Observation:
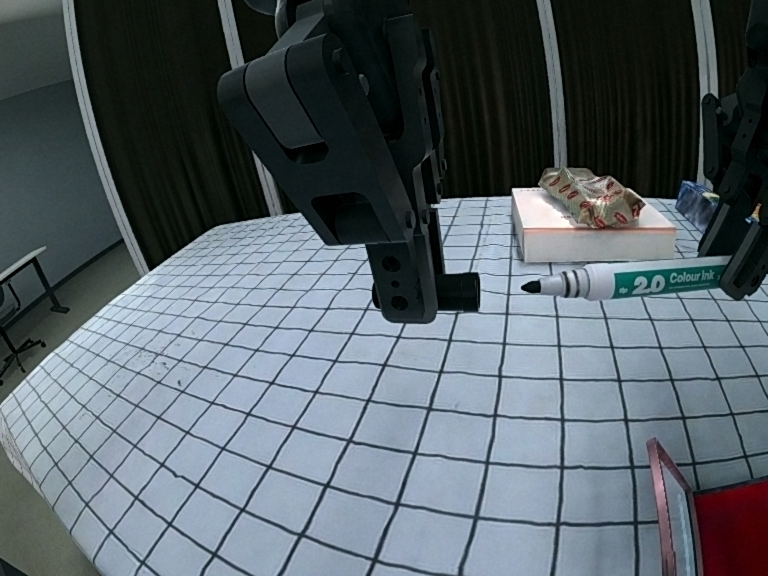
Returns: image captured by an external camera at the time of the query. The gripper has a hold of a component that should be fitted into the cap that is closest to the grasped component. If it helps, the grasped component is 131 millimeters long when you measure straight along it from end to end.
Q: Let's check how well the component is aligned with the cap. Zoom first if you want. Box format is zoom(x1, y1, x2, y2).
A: zoom(450, 200, 590, 340)
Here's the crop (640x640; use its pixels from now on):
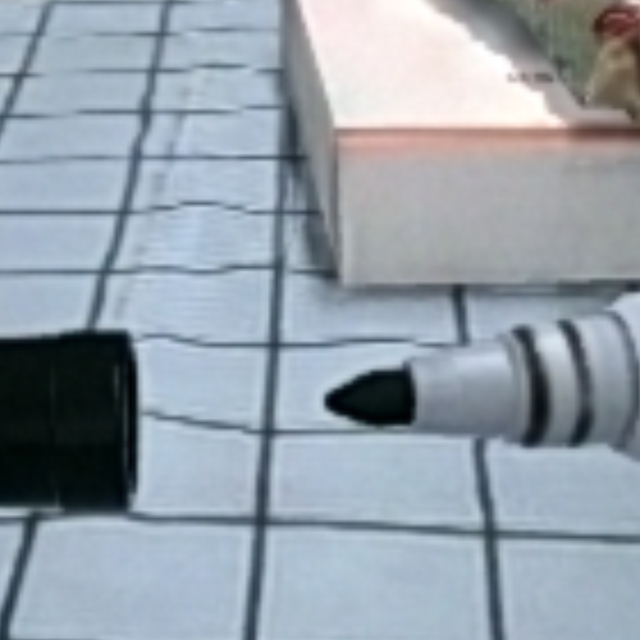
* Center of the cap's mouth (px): (133, 421)

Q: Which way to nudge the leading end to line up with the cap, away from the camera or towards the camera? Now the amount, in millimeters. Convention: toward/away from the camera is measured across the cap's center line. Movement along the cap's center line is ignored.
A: Can't tell exactly from this view: somewhere between 26.0 mm towards and 5.0 mm towards. I'd look again from closer, or from another side.

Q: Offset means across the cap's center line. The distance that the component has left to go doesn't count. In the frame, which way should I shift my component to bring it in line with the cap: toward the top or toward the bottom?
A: bottom

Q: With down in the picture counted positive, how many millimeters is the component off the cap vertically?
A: -1.5 mm

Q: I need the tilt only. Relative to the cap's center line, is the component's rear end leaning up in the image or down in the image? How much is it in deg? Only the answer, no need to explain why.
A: Up, 3.3°

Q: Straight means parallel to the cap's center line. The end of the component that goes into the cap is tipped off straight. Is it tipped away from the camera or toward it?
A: toward
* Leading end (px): (325, 402)
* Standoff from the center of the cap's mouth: 17.4 mm
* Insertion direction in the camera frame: [-0.94, 0.01, 0.35]
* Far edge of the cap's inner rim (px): (138, 421)
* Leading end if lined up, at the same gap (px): (329, 419)
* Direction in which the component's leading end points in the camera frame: [-0.98, 0.07, 0.16]
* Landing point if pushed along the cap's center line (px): (140, 405)
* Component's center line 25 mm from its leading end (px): (573, 383)
